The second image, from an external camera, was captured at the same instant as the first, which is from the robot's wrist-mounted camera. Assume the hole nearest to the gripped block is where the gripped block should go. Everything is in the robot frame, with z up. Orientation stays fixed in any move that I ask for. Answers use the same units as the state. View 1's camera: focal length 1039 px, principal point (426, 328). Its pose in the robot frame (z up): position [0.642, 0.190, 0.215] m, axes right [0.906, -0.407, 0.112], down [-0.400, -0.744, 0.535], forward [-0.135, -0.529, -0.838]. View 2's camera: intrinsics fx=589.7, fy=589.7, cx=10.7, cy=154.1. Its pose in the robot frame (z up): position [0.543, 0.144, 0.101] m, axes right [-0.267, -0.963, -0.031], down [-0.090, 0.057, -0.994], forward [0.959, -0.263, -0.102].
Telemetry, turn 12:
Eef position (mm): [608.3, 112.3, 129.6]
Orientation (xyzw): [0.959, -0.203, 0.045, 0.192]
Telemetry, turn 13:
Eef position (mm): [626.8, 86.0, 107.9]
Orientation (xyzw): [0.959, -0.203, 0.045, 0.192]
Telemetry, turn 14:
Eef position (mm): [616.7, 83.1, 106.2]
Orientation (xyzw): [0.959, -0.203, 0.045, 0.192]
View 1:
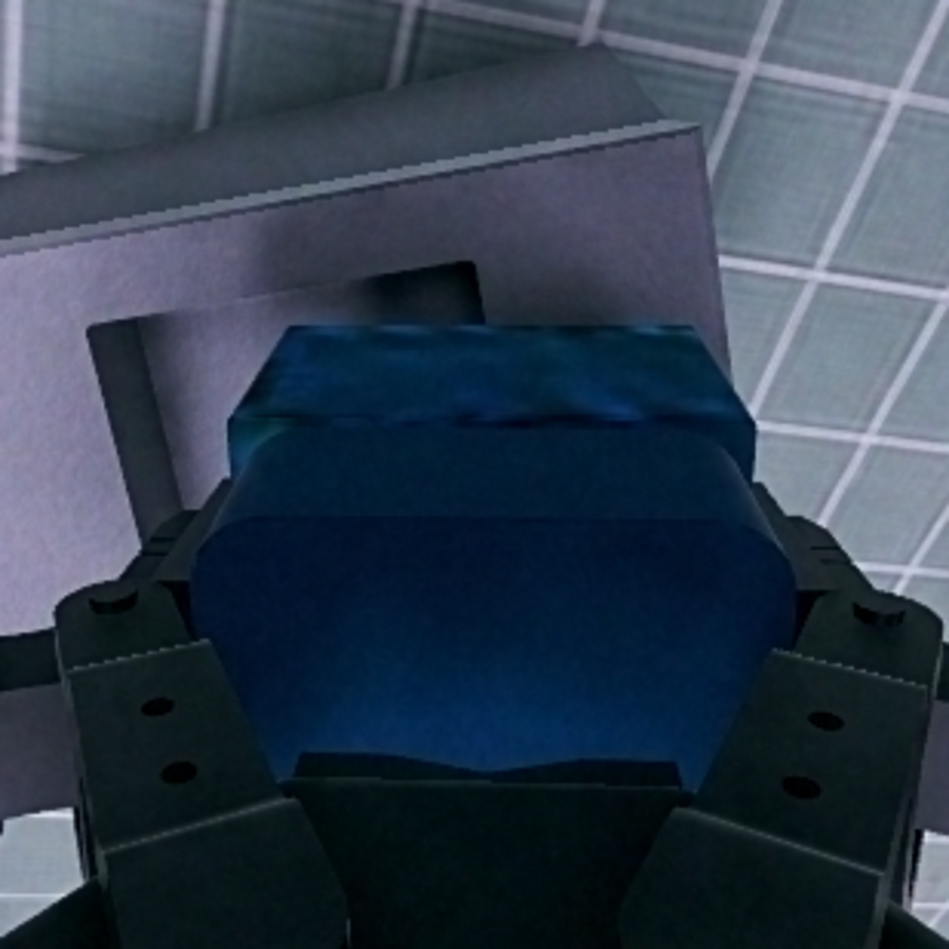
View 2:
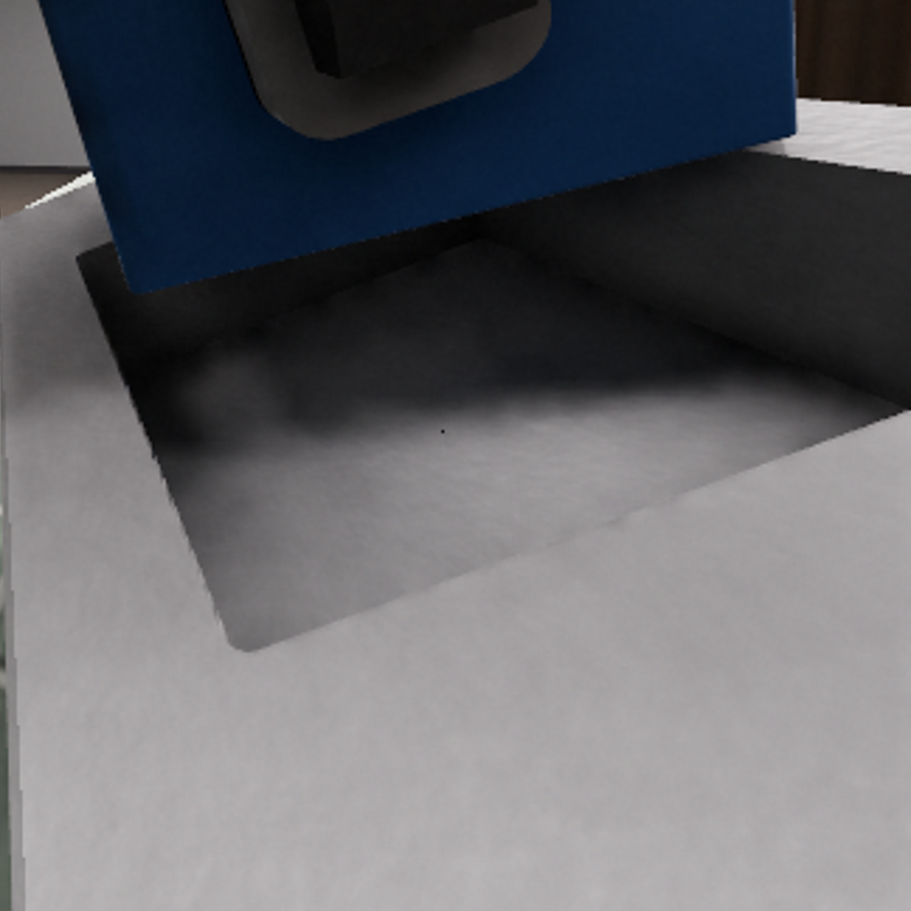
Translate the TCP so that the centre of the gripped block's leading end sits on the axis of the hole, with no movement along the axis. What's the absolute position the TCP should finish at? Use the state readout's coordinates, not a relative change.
[592.4, 97.0, 100.7]
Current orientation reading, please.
[0.959, -0.203, 0.045, 0.192]
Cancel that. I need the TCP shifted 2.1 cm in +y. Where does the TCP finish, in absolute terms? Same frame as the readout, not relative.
[616.7, 104.1, 106.2]
